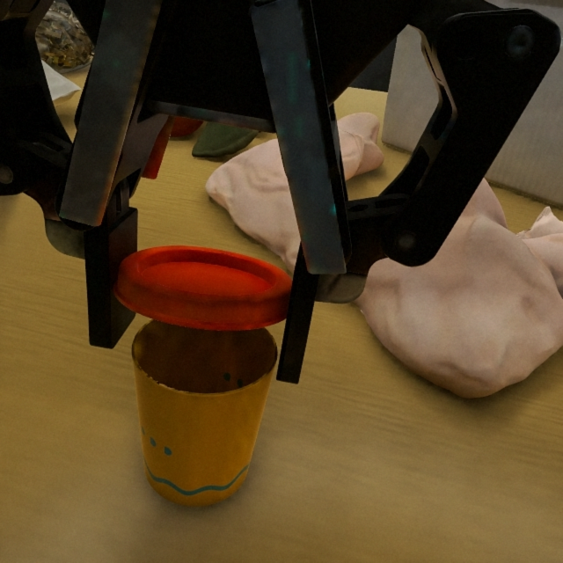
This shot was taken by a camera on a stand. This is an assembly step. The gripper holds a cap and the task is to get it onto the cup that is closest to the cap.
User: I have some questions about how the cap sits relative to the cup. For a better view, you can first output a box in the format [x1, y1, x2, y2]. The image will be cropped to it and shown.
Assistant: [50, 240, 290, 480]
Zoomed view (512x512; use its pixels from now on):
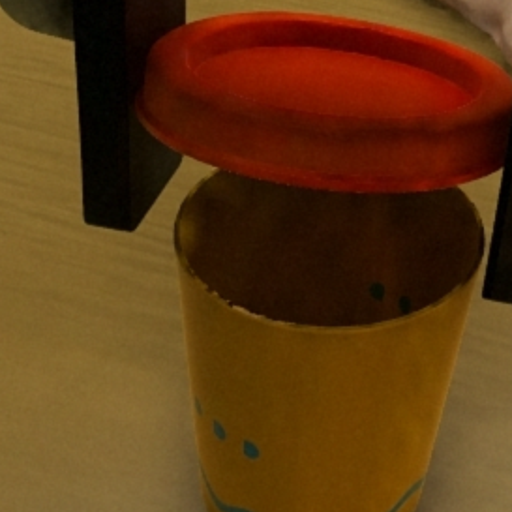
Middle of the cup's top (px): (330, 225)
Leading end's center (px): (332, 116)
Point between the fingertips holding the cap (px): (321, 243)
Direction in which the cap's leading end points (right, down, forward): [-0.13, 0.94, 0.31]
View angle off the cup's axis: 52°
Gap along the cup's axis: 19.2 mm
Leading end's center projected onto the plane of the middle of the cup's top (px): (330, 226)
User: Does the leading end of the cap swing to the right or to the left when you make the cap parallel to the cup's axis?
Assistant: Right
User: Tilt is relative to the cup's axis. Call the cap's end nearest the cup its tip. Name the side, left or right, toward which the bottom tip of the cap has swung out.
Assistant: left
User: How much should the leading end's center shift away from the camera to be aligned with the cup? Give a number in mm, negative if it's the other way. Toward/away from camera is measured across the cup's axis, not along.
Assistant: 0.4
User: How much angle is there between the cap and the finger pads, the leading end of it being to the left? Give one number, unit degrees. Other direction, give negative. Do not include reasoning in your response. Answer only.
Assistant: -2
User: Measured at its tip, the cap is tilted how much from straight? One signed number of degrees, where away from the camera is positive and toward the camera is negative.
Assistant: -12°
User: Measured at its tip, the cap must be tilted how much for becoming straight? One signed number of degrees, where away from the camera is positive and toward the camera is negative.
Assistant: +12°
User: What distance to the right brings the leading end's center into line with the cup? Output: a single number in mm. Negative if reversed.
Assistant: 0.1
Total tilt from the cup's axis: 13°
